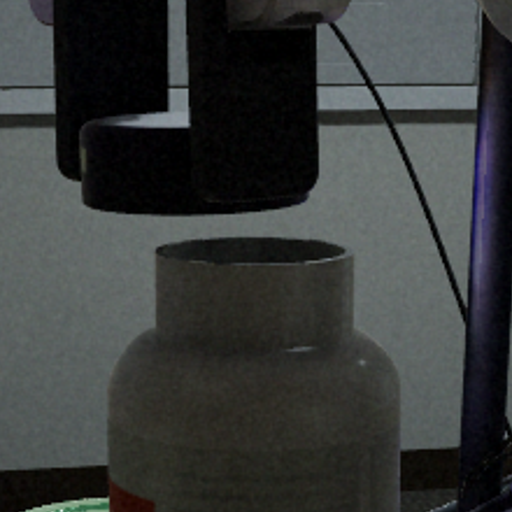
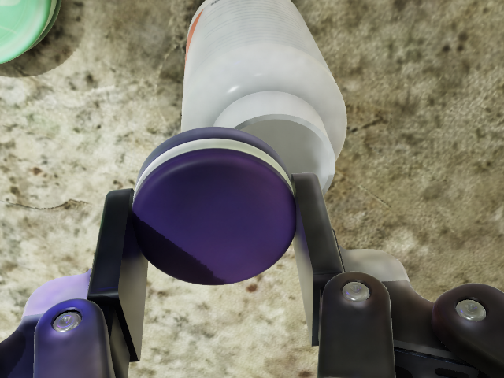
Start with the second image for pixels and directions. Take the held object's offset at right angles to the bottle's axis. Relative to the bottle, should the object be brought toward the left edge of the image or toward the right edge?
It should be brought toward the right edge.
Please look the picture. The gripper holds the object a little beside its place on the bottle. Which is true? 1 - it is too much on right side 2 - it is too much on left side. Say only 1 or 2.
2
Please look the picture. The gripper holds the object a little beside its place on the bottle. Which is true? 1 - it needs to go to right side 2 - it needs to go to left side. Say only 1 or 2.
1
